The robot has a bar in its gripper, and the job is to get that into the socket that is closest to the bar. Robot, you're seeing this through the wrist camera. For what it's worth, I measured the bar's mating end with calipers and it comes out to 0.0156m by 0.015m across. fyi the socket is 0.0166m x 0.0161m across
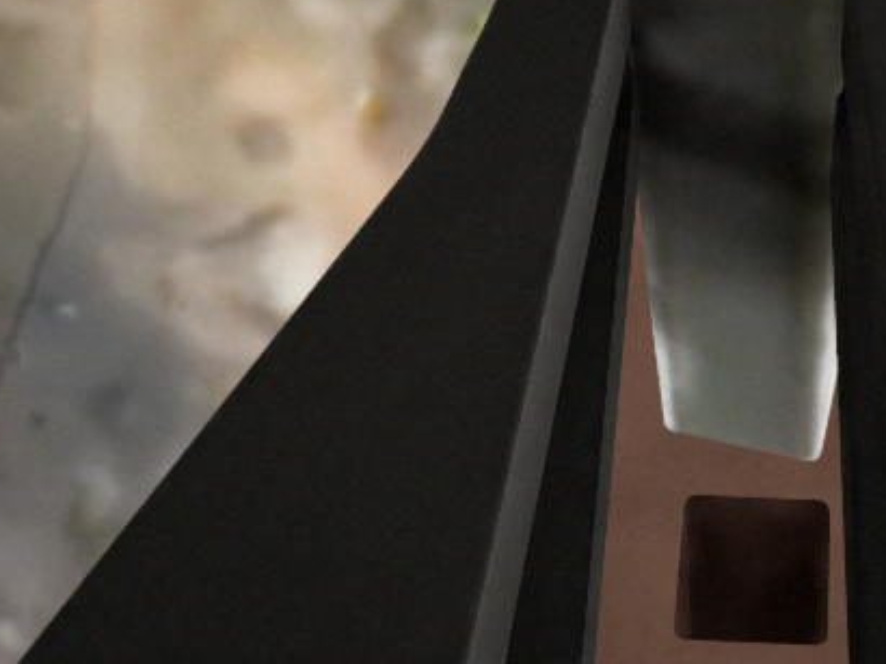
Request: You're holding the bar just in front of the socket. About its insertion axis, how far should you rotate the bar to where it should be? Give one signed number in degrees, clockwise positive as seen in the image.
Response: -10°
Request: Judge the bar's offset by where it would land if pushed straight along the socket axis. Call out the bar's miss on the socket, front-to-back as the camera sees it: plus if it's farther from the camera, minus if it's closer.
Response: +3.0 mm
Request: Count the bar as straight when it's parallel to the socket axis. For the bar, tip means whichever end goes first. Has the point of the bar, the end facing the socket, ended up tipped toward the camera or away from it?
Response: Away from it
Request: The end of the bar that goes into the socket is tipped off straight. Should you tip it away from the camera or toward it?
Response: toward
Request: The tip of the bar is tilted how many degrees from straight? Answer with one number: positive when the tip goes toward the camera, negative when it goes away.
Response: -9°
